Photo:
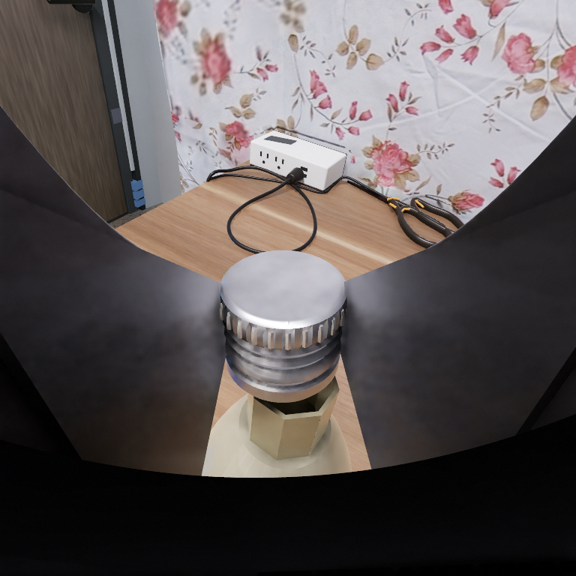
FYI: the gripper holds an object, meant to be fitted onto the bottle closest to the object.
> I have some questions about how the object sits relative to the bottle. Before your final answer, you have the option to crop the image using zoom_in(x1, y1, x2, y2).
zoom_in(160, 270, 370, 480)
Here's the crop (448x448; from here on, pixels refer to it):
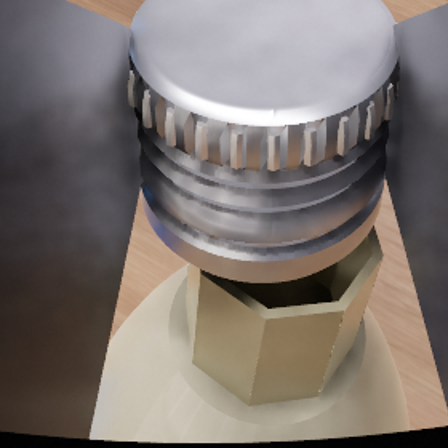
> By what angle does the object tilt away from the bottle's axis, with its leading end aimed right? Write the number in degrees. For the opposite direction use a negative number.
6
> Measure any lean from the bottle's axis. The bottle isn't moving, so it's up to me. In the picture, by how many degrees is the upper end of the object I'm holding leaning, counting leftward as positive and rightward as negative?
6°
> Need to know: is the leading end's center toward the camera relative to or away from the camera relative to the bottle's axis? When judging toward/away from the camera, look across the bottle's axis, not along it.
away
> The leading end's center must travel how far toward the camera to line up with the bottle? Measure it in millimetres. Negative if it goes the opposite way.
2
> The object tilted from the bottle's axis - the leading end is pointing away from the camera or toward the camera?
toward
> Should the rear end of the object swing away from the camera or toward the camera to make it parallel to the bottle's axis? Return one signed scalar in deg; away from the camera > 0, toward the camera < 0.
-3
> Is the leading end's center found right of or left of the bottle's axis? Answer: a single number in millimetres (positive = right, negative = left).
-5
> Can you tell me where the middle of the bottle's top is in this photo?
(287, 232)
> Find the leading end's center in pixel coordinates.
(262, 187)
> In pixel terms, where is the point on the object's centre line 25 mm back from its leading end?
(264, 49)
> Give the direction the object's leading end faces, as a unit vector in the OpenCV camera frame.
[-0.02, 0.79, 0.62]
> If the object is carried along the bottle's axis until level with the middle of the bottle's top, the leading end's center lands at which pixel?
(258, 213)
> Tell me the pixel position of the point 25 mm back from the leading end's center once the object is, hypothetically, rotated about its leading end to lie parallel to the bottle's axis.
(282, 58)
